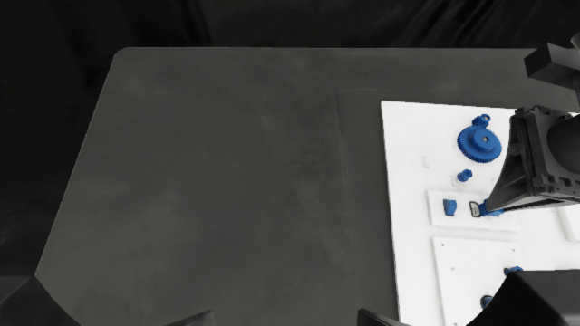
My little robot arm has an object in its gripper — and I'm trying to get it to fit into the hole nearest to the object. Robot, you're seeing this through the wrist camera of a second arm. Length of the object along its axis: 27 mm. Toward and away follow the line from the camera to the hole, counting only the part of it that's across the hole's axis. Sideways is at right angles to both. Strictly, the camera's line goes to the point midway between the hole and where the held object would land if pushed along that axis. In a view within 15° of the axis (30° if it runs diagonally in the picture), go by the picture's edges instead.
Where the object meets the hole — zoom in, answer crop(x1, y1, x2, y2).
crop(420, 160, 520, 260)
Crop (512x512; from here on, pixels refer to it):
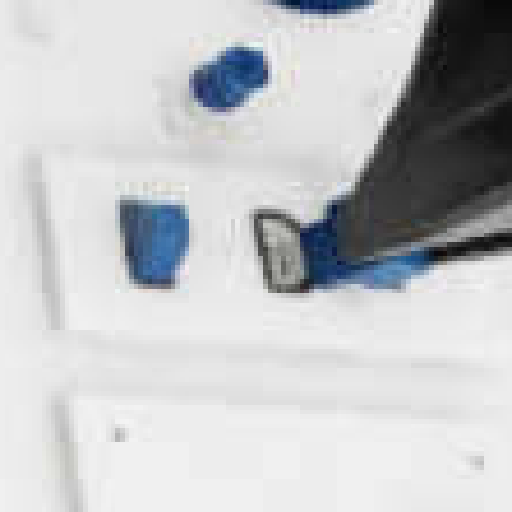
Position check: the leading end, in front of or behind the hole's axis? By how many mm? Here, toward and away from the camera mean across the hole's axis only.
behind, 4.9 mm
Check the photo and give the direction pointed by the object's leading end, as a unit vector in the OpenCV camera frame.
[-0.24, 0.48, 0.85]
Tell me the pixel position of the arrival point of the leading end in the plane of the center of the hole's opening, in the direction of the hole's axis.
(313, 263)
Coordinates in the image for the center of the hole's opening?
(285, 252)
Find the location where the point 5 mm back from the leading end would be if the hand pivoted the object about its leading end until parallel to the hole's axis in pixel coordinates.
(328, 256)
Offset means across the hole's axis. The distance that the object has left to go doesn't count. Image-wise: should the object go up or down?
Up
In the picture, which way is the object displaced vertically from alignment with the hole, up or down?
Down
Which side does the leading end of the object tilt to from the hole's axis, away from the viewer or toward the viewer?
toward
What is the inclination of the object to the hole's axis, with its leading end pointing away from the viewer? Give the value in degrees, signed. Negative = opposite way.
-13
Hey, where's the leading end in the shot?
(316, 261)
